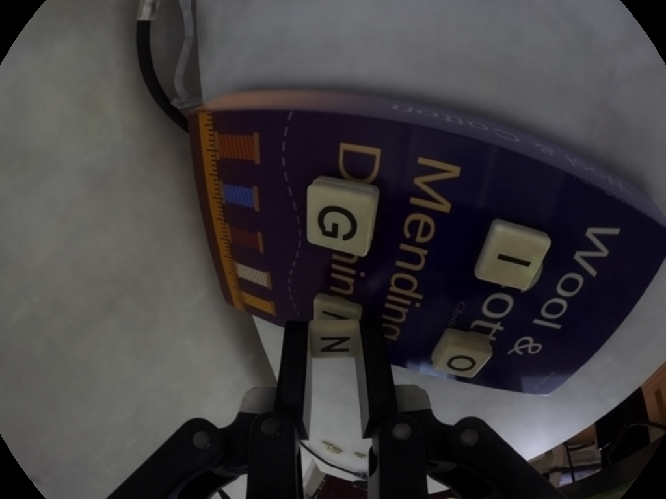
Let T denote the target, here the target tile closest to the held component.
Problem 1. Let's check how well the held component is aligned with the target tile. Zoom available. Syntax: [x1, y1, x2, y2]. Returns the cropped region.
[290, 280, 390, 380]
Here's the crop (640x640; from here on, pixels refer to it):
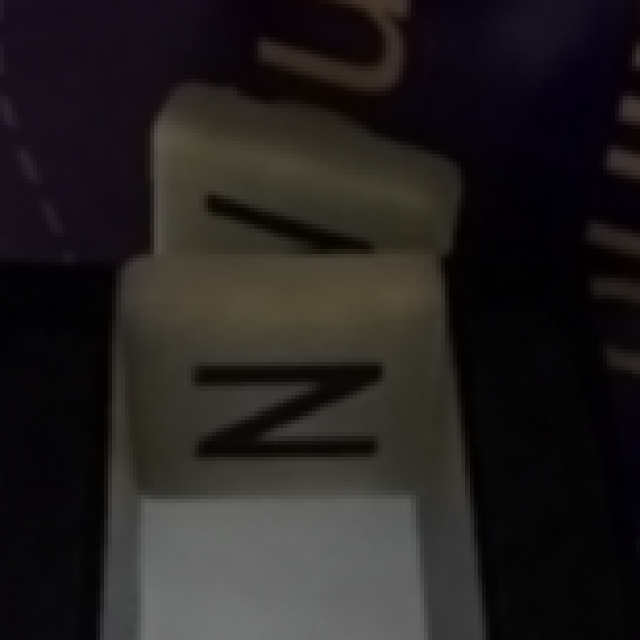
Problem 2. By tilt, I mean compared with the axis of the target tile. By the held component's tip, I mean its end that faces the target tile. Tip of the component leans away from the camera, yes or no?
Yes
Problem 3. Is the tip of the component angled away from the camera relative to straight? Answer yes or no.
yes
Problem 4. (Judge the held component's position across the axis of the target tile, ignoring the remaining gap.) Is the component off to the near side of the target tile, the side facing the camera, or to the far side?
far
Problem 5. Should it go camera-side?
Yes.
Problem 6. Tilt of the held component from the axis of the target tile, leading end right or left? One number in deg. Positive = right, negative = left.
-20
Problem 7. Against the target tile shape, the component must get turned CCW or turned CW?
CW
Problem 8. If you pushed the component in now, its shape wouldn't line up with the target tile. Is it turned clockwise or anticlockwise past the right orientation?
It's turned anticlockwise past it.
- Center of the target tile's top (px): (286, 264)
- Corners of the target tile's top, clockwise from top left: (145, 117), (448, 210), (414, 395), (148, 308)
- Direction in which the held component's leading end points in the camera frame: [-0.02, -0.49, 0.87]
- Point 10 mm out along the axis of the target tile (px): (227, 382)
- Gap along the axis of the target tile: 6.2 mm
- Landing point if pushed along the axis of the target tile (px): (318, 287)
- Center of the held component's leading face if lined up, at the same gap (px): (250, 336)
